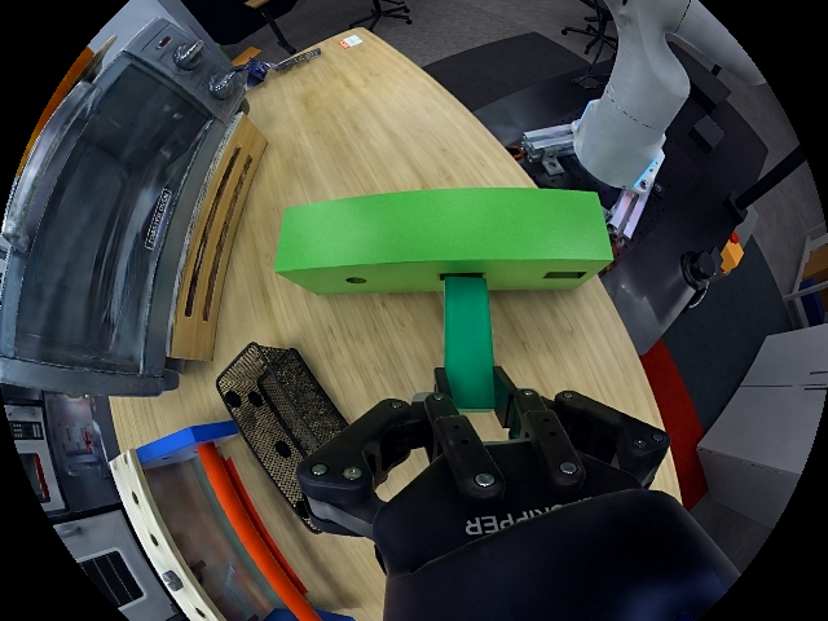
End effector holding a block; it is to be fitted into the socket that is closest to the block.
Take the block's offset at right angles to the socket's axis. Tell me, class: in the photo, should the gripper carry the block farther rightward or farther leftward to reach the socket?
It should carry it farther leftward.
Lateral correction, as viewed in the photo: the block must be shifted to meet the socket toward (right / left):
Left
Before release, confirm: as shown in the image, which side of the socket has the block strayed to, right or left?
Right
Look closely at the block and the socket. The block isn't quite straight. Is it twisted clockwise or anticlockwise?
clockwise
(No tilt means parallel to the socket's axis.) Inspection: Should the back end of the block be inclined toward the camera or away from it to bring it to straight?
The back end should be inclined 20° away from the camera.
